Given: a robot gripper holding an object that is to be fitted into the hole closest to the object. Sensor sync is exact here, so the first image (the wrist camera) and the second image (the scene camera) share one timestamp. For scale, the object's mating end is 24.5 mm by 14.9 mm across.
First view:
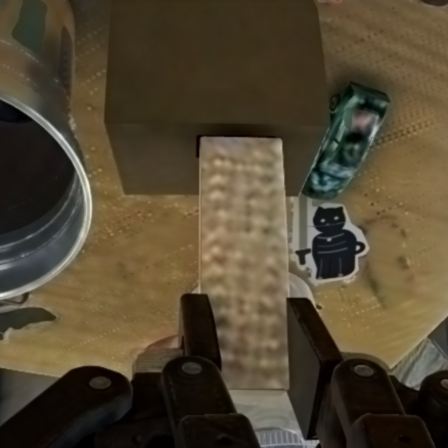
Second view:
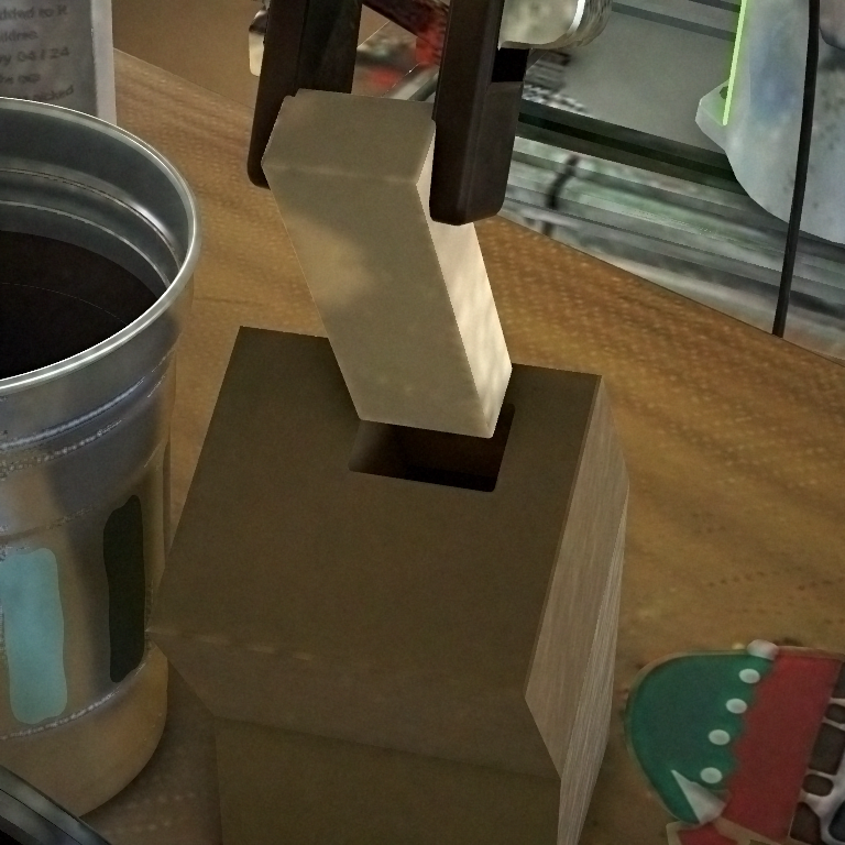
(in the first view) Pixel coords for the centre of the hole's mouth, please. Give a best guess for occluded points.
(238, 147)
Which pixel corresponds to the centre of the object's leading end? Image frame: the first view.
(239, 148)
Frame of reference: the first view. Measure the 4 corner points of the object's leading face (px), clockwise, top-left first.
(200, 135), (281, 137), (275, 160), (199, 159)
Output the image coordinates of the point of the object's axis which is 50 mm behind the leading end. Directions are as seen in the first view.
(243, 305)
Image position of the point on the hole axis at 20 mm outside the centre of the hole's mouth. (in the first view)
(239, 205)
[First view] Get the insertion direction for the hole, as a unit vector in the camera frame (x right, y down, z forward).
[0.02, -0.99, 0.17]
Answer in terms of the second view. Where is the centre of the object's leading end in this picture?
(436, 394)
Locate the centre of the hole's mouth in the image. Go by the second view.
(431, 437)
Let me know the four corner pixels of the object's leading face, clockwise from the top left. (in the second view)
(380, 349), (513, 368), (493, 440), (358, 420)
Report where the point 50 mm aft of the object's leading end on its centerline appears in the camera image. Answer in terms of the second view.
(382, 230)
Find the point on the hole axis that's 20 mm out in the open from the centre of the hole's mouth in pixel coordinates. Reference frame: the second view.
(409, 385)
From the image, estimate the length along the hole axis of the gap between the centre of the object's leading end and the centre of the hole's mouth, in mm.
3.5 mm
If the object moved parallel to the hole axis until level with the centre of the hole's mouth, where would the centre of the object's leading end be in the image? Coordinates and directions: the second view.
(439, 403)
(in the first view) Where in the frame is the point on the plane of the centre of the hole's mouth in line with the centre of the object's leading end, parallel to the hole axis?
(239, 138)
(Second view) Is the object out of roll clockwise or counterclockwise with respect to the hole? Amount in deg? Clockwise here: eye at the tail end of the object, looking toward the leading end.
clockwise, 0.2°
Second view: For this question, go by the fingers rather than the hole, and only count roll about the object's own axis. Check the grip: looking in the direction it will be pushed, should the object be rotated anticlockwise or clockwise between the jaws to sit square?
It should be rotated clockwise between the jaws.
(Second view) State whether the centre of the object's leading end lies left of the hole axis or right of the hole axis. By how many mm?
right, 3.6 mm
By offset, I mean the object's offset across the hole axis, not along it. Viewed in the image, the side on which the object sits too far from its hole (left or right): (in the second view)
Right
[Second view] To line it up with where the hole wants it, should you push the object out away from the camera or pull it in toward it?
Pull in
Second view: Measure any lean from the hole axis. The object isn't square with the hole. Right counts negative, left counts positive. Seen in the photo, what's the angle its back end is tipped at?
-2.1°
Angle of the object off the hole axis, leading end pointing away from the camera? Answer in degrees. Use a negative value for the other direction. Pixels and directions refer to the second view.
-3.4
